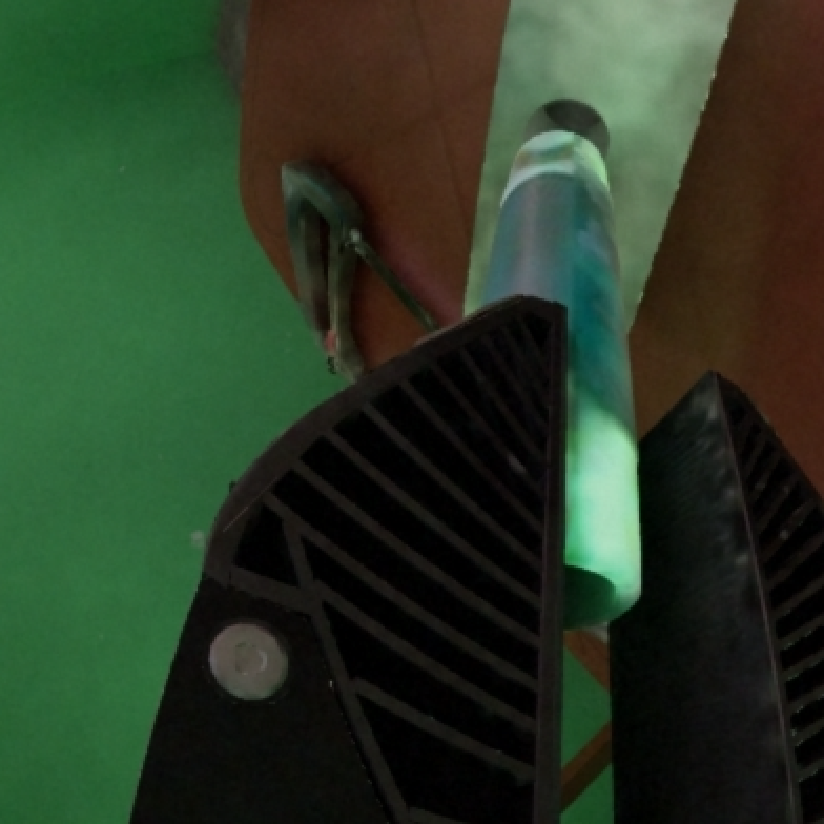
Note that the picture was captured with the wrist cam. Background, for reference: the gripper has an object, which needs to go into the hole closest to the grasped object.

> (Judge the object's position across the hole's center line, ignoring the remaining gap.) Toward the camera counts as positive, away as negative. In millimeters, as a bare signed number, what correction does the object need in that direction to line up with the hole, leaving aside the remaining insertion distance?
-2.4
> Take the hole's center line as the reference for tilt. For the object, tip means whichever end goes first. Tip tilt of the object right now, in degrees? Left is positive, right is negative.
+4°
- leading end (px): (558, 172)
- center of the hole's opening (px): (566, 140)
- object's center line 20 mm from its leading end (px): (556, 217)
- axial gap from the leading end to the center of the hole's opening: 26.8 mm
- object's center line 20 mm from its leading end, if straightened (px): (549, 215)
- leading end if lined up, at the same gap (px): (556, 182)
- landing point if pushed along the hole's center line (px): (568, 131)
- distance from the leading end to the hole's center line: 2.4 mm
